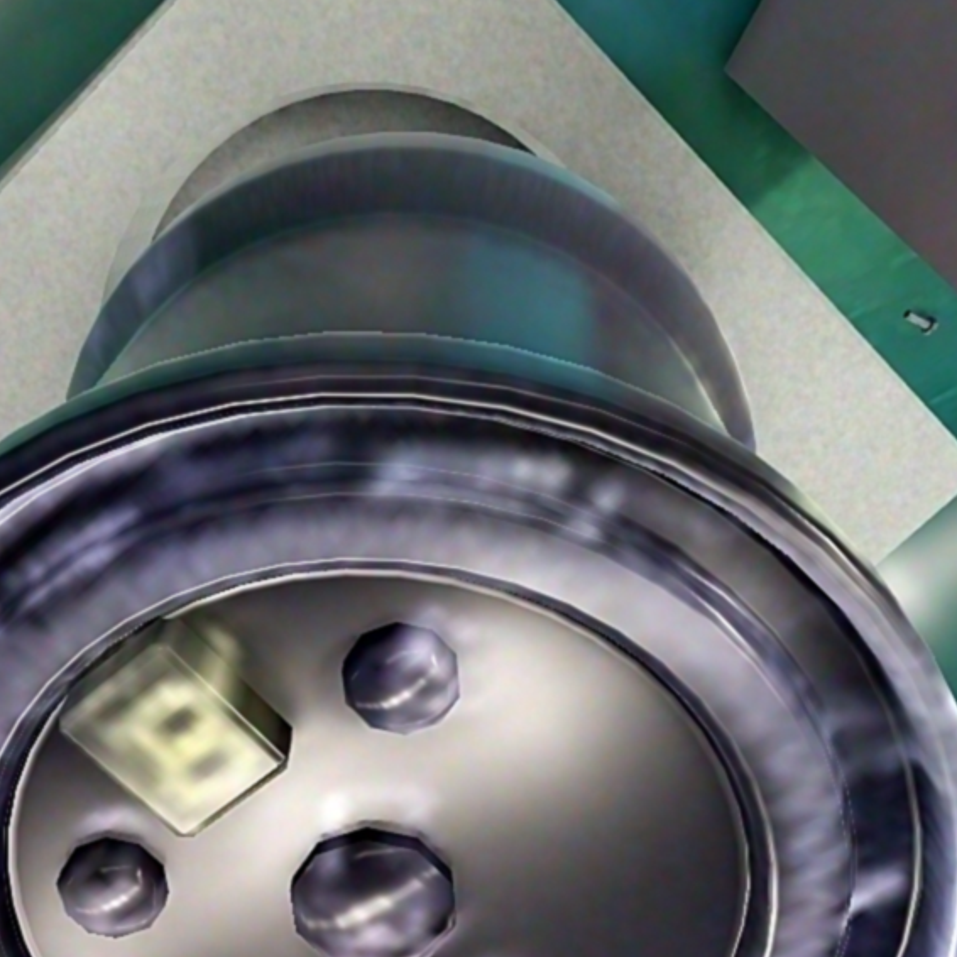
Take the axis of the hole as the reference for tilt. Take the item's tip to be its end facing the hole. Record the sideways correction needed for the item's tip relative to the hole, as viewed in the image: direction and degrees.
Left, 2°

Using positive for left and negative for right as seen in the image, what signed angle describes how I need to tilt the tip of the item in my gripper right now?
2°

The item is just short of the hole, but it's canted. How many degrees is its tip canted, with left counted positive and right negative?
-2°

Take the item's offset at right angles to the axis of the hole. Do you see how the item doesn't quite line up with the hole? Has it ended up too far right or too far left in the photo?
It's ended up too far right.

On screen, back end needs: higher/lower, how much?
Higher, 10°

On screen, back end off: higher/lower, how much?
Lower, 10°

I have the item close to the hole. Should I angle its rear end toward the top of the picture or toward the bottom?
Top

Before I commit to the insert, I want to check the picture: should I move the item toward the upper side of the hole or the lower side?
Move it toward the upper side in the picture.

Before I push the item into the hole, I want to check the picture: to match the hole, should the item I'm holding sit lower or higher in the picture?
higher
